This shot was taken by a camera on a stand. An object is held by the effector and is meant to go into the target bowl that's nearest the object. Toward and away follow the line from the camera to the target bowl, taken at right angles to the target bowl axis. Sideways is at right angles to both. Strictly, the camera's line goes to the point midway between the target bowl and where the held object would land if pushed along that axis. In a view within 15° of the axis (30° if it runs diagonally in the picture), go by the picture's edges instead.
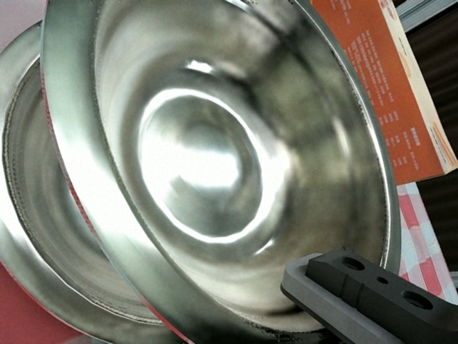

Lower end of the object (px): (211, 163)
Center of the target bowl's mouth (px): (191, 159)
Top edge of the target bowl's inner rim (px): (113, 23)
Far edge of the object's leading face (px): (258, 135)
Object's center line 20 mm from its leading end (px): (244, 145)
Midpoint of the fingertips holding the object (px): (313, 301)
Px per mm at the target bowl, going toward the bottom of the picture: 2.5
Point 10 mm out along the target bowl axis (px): (205, 150)
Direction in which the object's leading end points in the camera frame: [-0.63, 0.29, 0.72]
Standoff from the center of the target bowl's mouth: 2.2 mm
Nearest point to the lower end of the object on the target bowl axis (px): (194, 157)
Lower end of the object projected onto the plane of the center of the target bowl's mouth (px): (208, 164)
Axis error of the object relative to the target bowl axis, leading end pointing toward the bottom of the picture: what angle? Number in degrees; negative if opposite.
0
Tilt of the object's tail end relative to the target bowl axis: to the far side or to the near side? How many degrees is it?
0°
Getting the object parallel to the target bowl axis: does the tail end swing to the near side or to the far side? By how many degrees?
0°
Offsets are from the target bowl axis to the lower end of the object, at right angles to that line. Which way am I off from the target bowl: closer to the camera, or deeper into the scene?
Deeper into the scene.
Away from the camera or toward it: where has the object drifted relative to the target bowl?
Away from it
